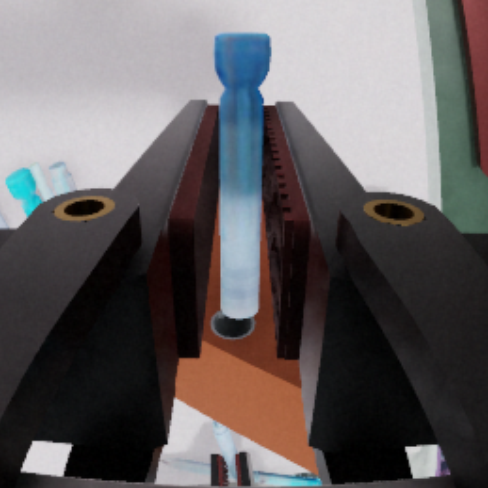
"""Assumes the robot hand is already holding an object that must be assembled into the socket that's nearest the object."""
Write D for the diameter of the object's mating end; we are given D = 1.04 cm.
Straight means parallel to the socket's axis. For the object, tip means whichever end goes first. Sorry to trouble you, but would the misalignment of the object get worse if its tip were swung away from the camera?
No
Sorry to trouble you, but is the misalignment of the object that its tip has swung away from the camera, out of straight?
No
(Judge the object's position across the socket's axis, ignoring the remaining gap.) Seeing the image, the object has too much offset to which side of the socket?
The right
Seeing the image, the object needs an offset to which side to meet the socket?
The left
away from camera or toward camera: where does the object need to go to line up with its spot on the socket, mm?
away from camera, 4 mm
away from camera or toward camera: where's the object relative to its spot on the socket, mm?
toward camera, 4 mm
